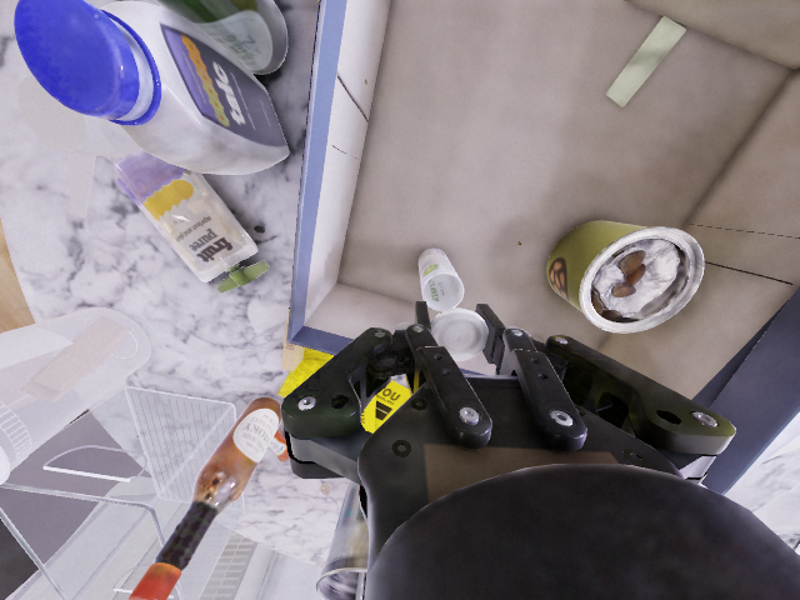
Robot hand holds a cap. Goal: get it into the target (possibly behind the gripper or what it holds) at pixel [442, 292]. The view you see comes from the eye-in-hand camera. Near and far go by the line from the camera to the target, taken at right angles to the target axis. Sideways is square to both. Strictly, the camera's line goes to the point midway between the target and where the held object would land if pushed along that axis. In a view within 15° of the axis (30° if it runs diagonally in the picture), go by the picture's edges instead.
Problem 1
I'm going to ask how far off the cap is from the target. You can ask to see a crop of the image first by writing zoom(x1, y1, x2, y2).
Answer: zoom(380, 230, 520, 370)
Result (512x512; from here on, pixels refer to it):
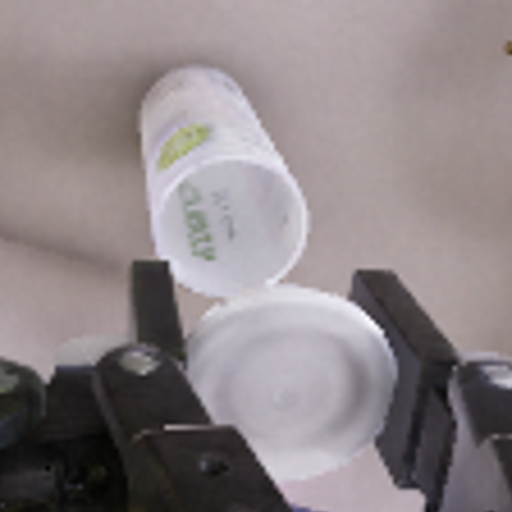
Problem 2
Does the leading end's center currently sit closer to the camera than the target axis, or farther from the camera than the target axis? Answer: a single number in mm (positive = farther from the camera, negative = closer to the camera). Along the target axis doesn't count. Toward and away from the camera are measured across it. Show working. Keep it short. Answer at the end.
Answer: Leading end at (271, 357), target at (230, 228)
Gap along the axis ≈ 34.5 mm
Pushed straight in, it lands at (242, 271)
Its miss has a component of 44.3 px farther from the camera
Scale that way ≈ 4.67 px/mm
Offset = 44.3 / 4.67 = 9.5 mm
=> 9.5
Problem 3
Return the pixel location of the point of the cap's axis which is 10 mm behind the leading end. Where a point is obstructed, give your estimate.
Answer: (282, 393)
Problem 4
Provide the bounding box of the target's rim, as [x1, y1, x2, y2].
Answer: [158, 160, 301, 293]
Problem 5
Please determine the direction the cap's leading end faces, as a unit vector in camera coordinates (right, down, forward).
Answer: [0.02, -0.46, 0.89]
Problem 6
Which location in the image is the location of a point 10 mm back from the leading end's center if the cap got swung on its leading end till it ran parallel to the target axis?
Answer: (281, 389)
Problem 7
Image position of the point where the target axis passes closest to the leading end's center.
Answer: (256, 307)
